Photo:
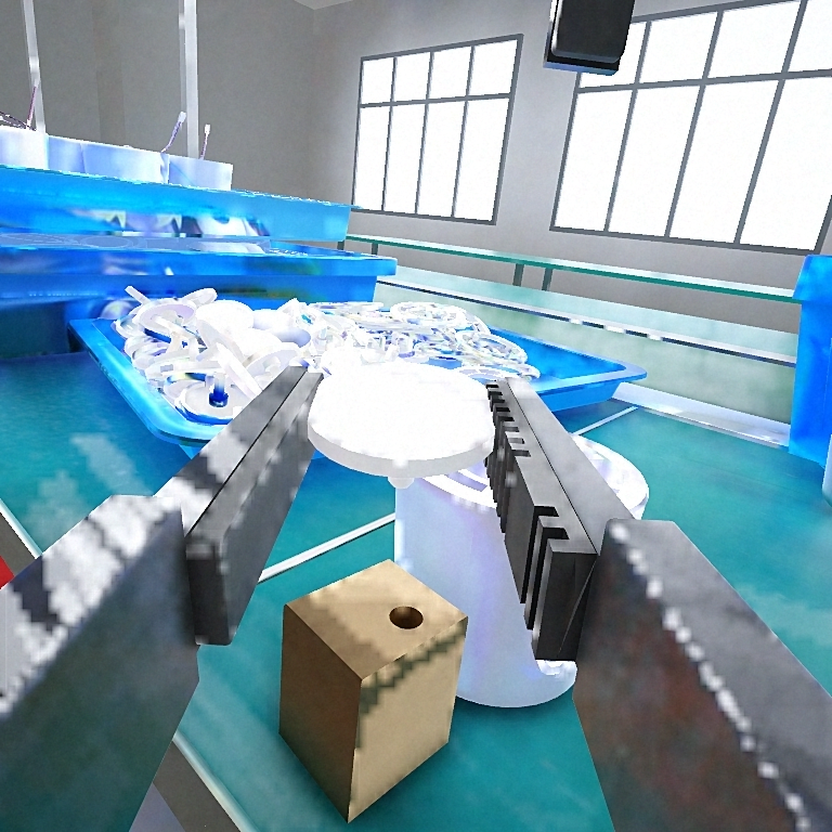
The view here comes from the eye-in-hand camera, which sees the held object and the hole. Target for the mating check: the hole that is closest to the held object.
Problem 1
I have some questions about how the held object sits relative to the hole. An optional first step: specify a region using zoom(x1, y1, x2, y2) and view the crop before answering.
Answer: zoom(230, 340, 550, 660)
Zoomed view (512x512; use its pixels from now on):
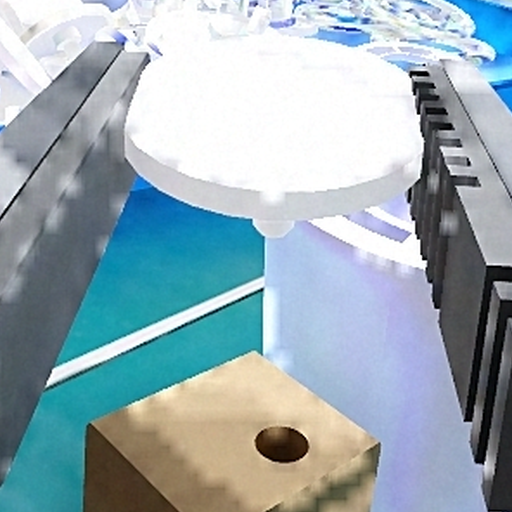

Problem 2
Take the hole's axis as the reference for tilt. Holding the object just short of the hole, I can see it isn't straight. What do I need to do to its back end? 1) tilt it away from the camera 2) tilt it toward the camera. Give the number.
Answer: 1

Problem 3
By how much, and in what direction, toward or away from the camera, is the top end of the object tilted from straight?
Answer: 11° toward the camera

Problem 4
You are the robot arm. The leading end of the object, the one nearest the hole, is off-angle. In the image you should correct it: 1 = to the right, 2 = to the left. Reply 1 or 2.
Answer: 2

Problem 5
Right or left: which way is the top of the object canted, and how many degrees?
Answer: Left, 3 degrees

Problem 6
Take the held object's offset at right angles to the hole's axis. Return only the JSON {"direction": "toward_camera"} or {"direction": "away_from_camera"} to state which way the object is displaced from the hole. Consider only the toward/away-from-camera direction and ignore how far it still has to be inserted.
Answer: {"direction": "away_from_camera"}

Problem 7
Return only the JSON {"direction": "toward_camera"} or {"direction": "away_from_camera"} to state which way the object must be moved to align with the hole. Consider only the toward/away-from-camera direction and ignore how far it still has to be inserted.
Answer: {"direction": "toward_camera"}

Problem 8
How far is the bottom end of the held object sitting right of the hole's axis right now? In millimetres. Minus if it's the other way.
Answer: -3.8

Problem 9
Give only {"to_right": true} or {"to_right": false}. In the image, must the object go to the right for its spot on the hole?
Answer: {"to_right": true}

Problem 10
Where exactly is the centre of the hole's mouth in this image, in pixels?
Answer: (281, 444)

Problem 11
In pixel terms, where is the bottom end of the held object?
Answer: (273, 229)

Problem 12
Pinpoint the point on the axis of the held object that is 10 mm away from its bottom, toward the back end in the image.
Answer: (276, 153)

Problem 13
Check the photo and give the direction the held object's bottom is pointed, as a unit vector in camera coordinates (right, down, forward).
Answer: [-0.05, 0.87, 0.49]

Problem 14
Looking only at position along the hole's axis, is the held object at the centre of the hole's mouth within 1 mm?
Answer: no

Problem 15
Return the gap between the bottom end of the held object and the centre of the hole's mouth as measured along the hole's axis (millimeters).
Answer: 27.2

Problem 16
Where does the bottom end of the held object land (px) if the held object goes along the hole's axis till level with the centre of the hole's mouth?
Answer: (251, 432)
